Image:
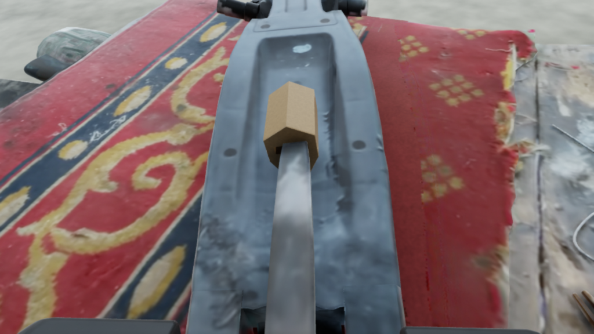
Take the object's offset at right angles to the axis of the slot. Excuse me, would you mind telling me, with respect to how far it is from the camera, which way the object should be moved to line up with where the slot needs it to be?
Farther from the camera
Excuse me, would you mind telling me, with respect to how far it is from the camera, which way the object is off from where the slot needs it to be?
Too near the camera
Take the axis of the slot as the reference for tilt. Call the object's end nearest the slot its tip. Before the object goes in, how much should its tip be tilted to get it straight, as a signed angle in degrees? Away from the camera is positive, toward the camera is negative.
+5°
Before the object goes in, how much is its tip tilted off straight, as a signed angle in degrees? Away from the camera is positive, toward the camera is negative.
-5°
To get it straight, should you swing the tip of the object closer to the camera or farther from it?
farther
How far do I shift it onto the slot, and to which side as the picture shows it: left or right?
2.1 mm to the left
